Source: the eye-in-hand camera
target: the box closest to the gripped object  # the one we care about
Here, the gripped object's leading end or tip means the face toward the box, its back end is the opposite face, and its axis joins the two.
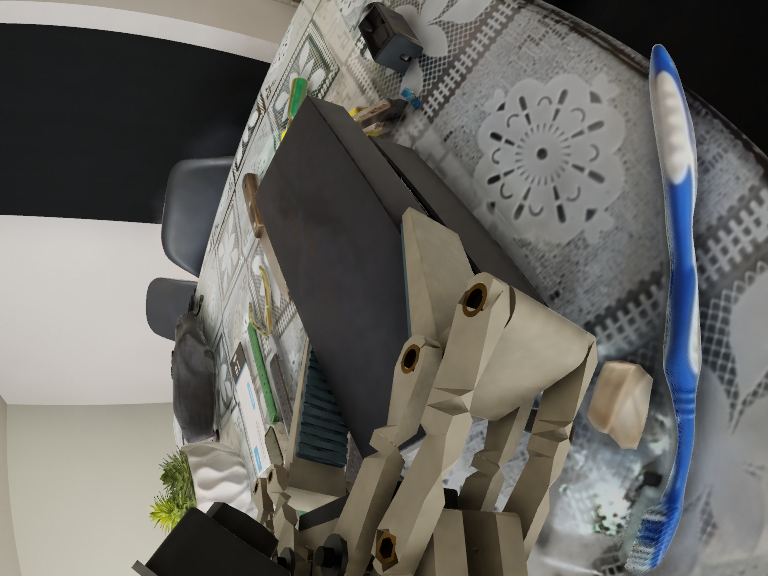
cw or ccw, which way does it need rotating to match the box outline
ccw
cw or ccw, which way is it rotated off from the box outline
cw
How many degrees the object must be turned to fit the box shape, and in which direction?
5° counterclockwise
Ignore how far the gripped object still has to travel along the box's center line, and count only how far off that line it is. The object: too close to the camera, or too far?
Too close
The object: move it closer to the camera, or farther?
Farther
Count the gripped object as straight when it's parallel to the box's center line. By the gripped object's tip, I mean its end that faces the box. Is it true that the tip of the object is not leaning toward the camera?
Yes
